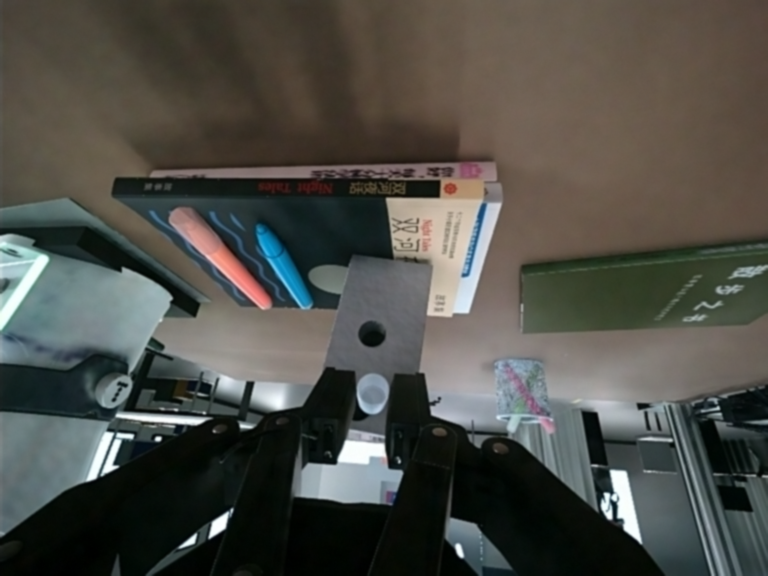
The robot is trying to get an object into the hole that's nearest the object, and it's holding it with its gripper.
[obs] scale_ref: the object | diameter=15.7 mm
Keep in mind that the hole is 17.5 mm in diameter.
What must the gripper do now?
Swing the object's tail end 4 deg left, pivoting on its leading end. Shift the object 8.7 mm left and 2.1 mm down in the image. Then guide it straight in.
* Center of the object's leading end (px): [372, 399]
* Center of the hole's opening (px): [357, 404]
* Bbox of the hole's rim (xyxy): [342, 389, 372, 421]
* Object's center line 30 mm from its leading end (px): [373, 390]
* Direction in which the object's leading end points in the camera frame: [-0.04, 0.44, 0.89]
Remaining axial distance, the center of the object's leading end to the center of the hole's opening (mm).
Hard to tell when looking along the axis: probably 1 to 23 mm. A side view would settle it.
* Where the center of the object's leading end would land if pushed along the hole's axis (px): [372, 400]
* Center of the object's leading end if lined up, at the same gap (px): [356, 403]
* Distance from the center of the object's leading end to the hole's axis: 8.9 mm
